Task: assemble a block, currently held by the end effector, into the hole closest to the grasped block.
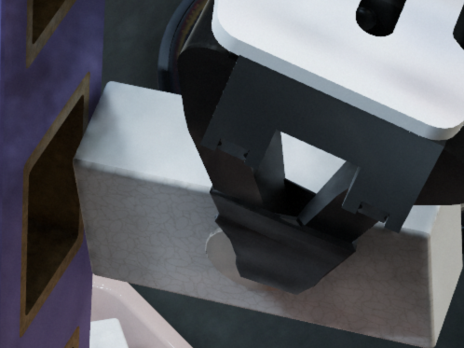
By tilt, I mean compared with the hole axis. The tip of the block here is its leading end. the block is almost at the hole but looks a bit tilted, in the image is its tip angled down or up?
its tip is angled down.

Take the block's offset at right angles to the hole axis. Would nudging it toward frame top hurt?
Yes

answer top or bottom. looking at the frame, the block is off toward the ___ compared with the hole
top

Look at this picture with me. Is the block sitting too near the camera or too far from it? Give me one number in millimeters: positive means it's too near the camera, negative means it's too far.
-12.5 mm
